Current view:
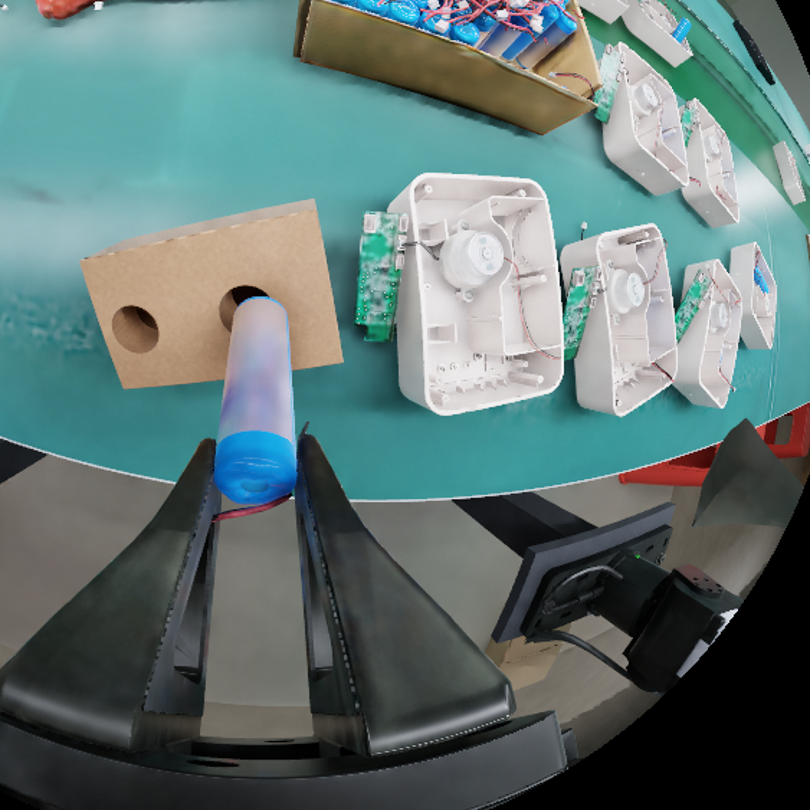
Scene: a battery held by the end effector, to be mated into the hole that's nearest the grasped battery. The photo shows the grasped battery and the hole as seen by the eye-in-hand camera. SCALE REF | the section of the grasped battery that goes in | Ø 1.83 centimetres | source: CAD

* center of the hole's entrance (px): (246, 312)
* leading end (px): (260, 318)
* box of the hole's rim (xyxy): [219, 285, 275, 338]
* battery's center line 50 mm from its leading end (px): (256, 432)
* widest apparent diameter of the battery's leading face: 54 px
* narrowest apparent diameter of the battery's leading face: 44 px
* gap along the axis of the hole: 3 mm
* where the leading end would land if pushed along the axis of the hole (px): (261, 314)
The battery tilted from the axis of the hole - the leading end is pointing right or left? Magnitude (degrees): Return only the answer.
left, 8.8 deg
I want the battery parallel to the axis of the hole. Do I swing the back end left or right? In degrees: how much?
left, 8.8 deg
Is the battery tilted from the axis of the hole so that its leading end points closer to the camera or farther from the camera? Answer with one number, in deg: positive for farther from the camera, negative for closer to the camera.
-9.6
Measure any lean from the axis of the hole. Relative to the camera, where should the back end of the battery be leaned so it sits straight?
Toward the camera
